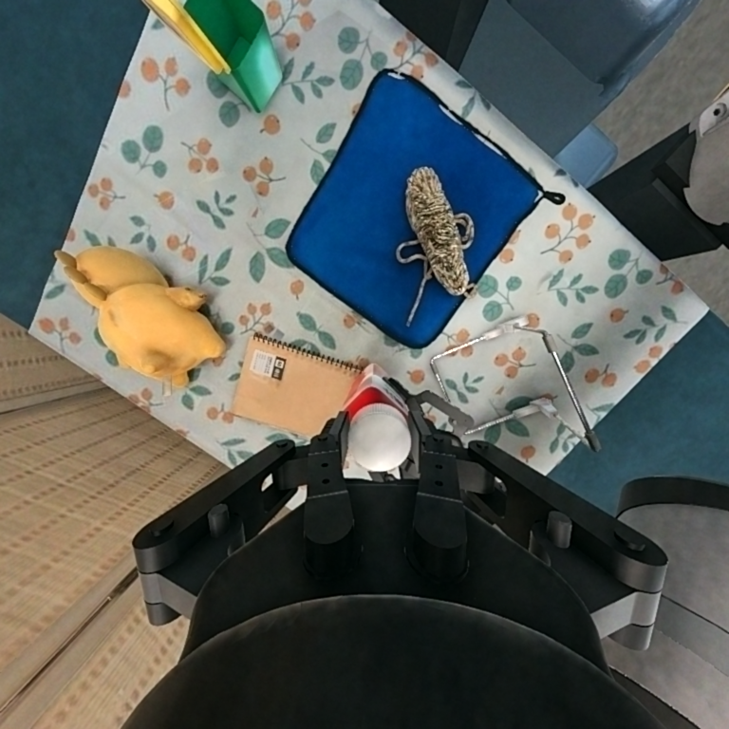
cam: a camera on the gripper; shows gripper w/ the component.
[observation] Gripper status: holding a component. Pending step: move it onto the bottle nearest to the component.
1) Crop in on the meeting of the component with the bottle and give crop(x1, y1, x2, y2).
crop(310, 330, 490, 510)
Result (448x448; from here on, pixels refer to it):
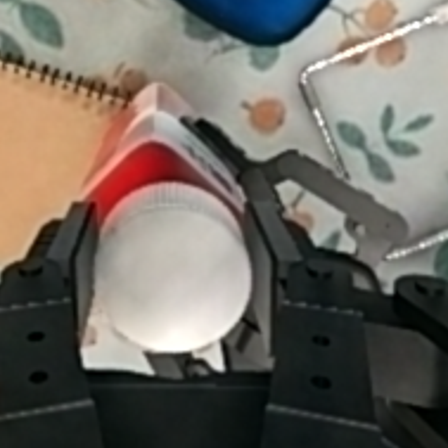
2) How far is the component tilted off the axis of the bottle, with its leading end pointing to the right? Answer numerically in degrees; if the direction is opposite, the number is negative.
0.4
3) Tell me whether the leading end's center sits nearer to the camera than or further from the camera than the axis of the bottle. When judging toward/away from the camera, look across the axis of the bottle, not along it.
nearer
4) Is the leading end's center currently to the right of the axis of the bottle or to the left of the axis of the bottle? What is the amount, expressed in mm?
5.2 mm right
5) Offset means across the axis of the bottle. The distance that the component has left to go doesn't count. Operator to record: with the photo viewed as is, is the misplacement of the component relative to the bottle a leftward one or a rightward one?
Rightward
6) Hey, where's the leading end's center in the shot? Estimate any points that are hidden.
[170, 252]
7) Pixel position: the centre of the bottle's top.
[153, 302]
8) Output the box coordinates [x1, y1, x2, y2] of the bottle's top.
[98, 251, 208, 352]
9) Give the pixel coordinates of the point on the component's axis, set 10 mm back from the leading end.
[171, 269]
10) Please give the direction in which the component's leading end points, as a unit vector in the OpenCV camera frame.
[0.05, -0.16, 0.99]
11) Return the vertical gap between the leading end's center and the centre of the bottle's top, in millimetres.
6.3
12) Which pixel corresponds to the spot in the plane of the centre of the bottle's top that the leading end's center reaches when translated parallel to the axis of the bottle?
[170, 242]
